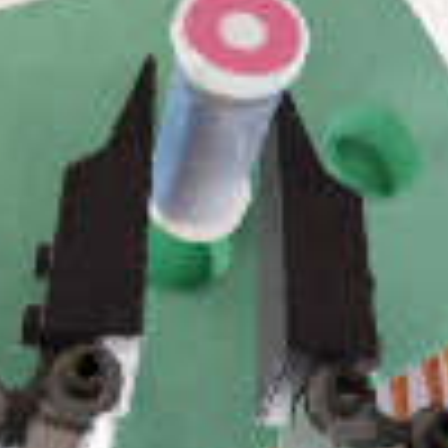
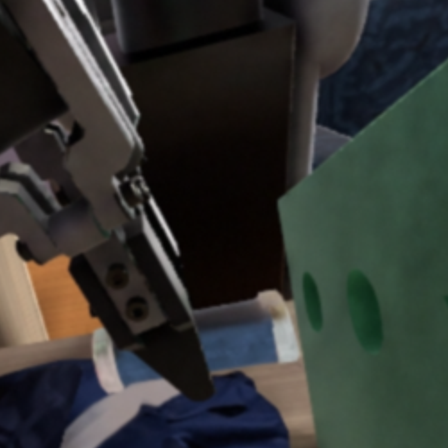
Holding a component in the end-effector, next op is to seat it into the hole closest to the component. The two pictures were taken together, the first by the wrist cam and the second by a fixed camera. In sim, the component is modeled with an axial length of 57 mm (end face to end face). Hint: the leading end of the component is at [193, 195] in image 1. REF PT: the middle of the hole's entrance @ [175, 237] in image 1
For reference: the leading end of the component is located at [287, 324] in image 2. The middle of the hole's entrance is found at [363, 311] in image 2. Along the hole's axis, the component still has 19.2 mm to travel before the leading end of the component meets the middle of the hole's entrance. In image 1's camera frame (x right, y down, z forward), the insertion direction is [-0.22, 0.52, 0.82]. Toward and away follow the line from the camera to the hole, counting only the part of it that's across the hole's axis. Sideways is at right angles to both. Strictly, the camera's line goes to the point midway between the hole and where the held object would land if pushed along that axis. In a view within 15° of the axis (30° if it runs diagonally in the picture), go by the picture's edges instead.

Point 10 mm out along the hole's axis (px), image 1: [182, 222]
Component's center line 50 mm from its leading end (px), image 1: [243, 47]
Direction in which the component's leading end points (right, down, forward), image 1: [-0.22, 0.62, 0.75]
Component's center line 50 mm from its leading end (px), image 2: [121, 356]
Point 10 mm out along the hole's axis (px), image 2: [323, 314]
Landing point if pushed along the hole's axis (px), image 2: [362, 317]
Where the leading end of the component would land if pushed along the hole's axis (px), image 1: [179, 227]
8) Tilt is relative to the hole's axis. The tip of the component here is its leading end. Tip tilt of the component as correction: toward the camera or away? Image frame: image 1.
As correction, the tip should be tilted 7° away from the camera.
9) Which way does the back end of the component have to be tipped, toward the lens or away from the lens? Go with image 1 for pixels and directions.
Toward the lens
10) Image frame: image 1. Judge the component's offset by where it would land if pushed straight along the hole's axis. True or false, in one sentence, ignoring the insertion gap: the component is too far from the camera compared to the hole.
True, it is too far from the camera.
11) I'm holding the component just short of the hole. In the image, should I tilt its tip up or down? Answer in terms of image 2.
Down
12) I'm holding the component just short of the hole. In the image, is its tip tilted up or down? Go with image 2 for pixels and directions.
Up
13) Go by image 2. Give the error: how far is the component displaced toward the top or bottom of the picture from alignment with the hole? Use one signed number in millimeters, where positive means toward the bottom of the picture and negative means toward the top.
+1.6 mm
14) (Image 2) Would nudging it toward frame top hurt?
No
